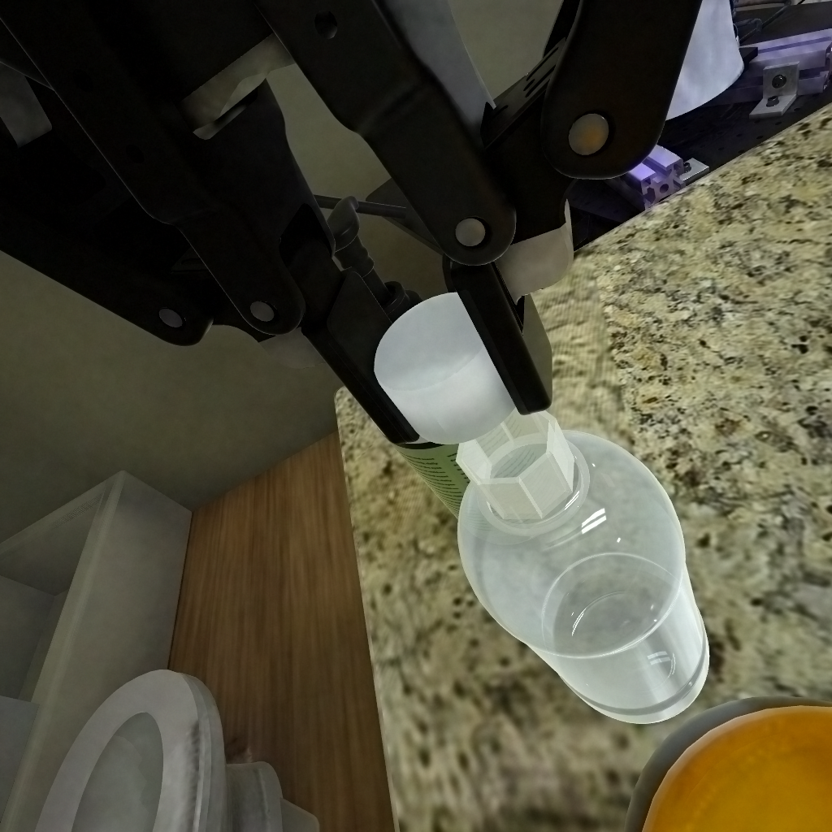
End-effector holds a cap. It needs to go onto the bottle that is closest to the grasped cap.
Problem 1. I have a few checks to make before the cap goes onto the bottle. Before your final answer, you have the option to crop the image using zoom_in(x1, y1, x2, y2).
zoom_in(380, 290, 600, 510)
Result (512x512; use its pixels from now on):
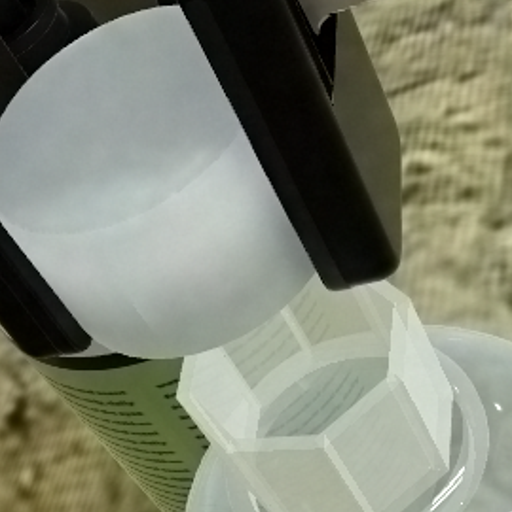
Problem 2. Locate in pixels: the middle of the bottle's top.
(290, 349)
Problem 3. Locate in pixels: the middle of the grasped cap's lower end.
(198, 239)
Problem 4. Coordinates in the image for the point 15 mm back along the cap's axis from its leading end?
(131, 136)
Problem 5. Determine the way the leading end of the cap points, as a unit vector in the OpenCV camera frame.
[0.47, 0.59, 0.66]
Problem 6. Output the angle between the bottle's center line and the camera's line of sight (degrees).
41°
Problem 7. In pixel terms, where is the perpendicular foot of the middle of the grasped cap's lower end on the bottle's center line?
(265, 309)
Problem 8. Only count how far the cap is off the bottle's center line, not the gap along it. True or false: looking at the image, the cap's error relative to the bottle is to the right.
False
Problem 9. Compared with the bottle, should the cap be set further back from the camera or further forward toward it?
Further forward
